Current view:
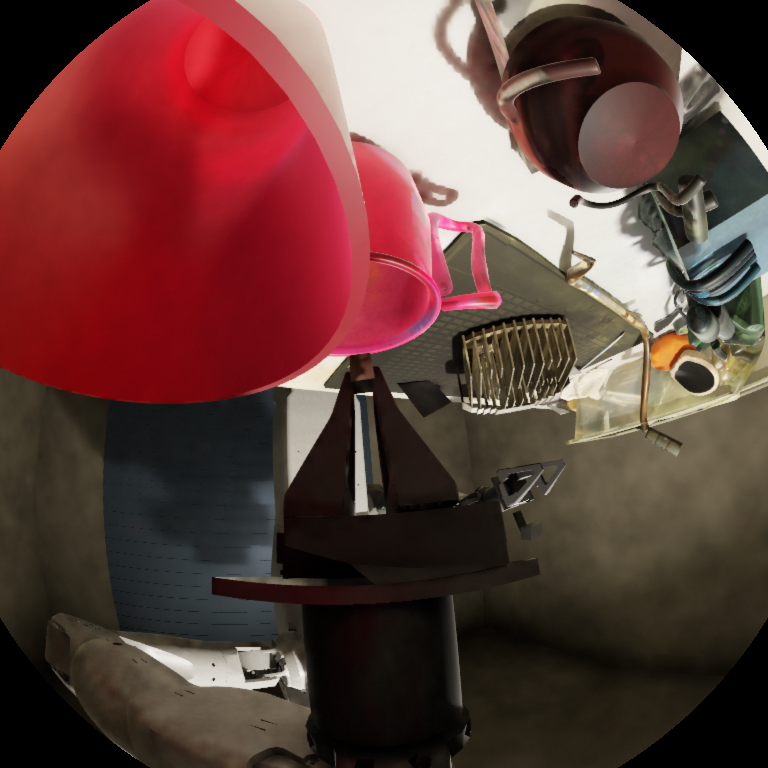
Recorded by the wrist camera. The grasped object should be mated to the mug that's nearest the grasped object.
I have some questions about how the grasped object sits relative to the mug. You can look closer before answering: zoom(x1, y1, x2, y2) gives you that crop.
zoom(140, 120, 450, 430)
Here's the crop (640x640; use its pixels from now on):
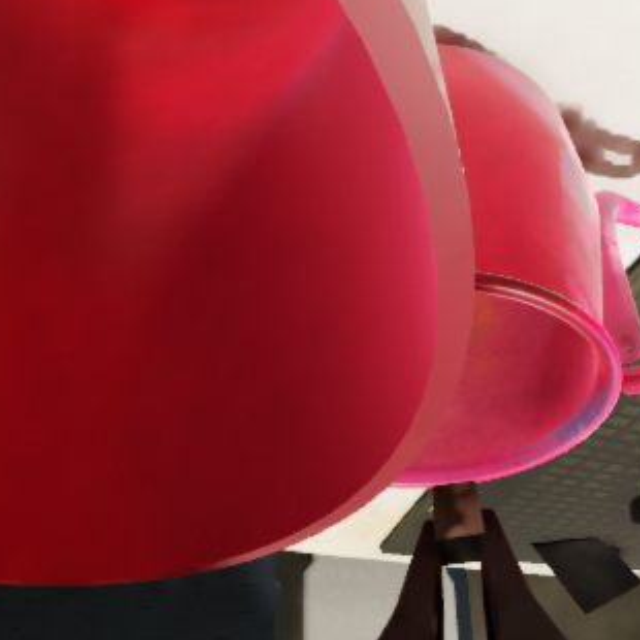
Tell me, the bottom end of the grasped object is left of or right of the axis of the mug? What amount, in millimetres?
Right, 4.9 mm
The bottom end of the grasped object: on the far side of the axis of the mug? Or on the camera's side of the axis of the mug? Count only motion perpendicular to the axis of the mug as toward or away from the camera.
Far side
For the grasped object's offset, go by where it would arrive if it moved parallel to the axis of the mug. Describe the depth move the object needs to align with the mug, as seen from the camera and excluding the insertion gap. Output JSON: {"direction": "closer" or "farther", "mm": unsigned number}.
{"direction": "closer", "mm": 5.3}
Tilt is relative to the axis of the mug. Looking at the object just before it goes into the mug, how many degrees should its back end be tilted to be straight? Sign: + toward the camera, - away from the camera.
-4°
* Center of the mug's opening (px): [428, 407]
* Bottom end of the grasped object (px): [454, 498]
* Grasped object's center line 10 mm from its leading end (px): [457, 537]
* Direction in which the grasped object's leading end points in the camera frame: [-0.09, -0.92, 0.39]
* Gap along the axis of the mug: 22.4 mm
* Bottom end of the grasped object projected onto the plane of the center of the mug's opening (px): [449, 417]
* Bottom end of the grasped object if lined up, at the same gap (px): [432, 491]
